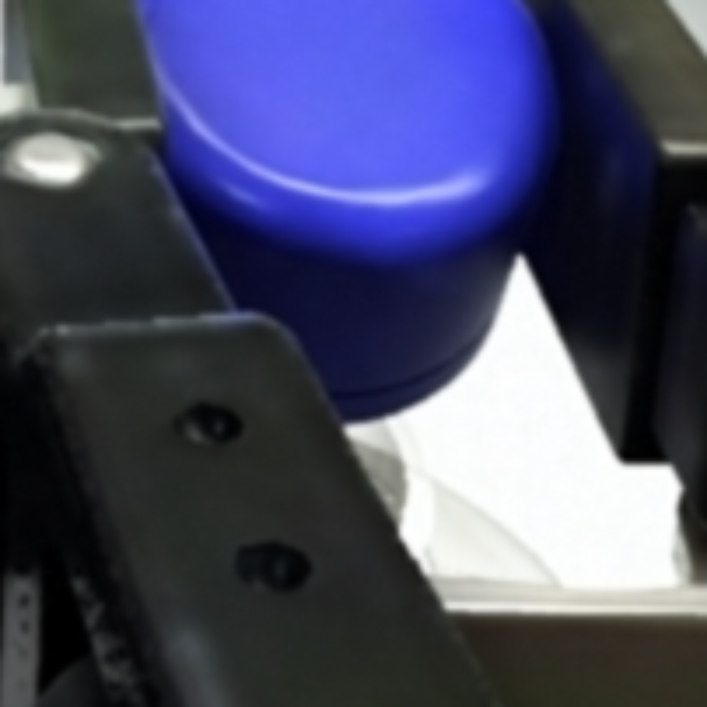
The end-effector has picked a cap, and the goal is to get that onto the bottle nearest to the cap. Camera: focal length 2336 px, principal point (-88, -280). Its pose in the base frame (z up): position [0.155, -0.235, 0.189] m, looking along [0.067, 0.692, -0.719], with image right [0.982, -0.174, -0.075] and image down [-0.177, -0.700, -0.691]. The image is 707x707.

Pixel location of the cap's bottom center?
(293, 242)
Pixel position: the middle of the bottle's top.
(272, 479)
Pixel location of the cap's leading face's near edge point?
(280, 426)
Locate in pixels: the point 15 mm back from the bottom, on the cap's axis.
(323, 113)
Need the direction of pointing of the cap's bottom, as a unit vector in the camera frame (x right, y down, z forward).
[-0.03, 0.73, 0.68]
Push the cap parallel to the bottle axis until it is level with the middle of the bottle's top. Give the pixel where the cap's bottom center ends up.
(276, 448)
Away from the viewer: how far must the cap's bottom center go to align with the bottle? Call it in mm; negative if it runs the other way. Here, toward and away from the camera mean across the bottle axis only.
-2.7
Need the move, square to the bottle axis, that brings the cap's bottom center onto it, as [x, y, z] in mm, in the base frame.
[-1.1, -2.5, 0.0]
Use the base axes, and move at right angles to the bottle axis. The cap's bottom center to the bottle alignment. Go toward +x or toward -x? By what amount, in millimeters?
1.1 mm -x
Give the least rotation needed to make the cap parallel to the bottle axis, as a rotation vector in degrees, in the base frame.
[2, -6, 0]
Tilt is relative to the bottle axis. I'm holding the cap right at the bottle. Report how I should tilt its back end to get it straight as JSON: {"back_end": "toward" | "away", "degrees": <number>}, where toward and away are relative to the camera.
{"back_end": "toward", "degrees": 4}
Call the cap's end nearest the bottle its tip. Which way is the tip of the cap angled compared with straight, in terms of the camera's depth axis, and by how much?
Toward the camera, 4°
